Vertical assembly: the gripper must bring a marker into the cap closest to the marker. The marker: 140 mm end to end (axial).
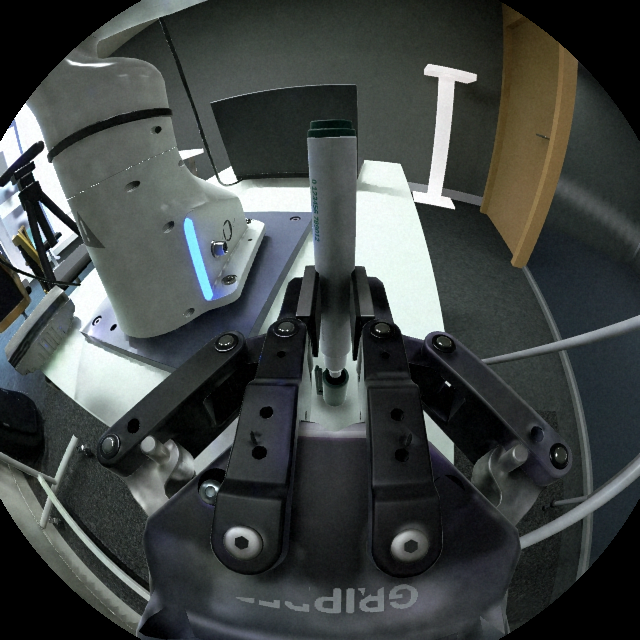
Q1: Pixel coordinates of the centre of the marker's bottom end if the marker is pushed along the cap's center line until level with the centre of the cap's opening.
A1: [335, 378]

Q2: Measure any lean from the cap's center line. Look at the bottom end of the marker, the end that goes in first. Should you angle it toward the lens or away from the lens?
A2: away

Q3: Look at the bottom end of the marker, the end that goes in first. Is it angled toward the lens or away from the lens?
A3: toward

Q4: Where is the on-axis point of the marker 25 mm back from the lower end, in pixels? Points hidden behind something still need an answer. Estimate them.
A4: [335, 351]

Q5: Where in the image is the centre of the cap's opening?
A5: [335, 375]

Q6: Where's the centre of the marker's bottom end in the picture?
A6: [335, 377]

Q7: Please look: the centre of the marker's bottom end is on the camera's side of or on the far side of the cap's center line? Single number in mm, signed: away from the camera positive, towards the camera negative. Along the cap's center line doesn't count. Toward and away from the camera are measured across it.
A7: -2.0

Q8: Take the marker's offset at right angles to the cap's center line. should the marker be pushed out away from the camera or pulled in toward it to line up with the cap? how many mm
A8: pushed out away from the camera, 2.0 mm

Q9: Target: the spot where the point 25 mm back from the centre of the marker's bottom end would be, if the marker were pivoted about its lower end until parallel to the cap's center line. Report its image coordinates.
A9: [335, 355]

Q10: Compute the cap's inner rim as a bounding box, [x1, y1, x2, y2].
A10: [324, 366, 346, 385]

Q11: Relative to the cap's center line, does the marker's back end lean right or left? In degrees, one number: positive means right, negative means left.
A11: -0.1

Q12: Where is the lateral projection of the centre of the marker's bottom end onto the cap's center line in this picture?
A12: [335, 374]

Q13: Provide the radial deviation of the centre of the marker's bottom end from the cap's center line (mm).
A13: 2.0
